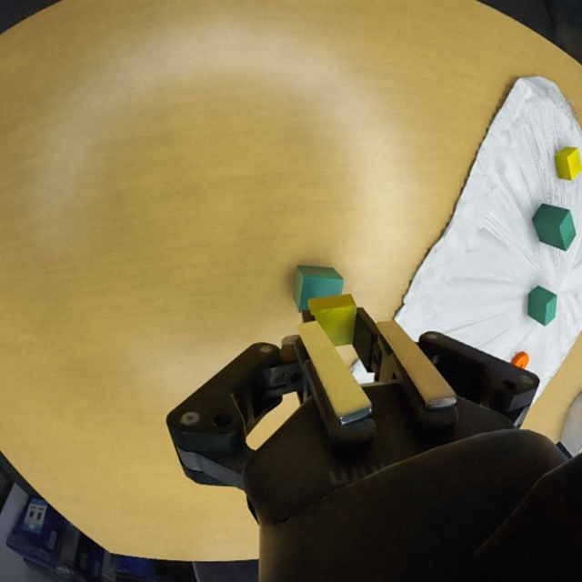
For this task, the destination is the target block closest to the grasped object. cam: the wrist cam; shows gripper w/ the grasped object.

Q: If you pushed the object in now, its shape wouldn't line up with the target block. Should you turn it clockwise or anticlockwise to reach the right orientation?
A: Turn it clockwise.

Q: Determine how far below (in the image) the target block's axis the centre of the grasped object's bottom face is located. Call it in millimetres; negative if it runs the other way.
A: -0.9

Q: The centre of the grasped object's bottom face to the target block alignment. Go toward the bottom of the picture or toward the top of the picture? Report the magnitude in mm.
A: 0.9 mm down

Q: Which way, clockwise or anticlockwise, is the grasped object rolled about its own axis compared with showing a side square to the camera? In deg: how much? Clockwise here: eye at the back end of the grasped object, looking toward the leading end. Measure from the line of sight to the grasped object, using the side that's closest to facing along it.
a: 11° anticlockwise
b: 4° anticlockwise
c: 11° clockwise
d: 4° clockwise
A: c

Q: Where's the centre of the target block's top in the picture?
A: (321, 296)

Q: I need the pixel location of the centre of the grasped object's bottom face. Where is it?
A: (331, 315)

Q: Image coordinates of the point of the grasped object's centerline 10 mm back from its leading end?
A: (333, 323)

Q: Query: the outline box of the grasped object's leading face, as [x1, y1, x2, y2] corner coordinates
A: [307, 293, 352, 335]

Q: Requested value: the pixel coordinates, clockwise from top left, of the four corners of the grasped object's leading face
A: (307, 298), (351, 293), (352, 330), (311, 335)

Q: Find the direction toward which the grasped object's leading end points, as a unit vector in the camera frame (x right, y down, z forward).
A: [-0.04, -0.43, 0.90]

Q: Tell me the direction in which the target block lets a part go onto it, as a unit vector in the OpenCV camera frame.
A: [-0.15, -0.37, 0.91]

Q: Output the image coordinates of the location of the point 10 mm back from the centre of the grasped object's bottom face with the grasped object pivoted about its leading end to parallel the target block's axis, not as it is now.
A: (335, 322)

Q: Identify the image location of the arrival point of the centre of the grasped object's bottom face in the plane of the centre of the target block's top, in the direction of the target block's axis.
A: (318, 295)
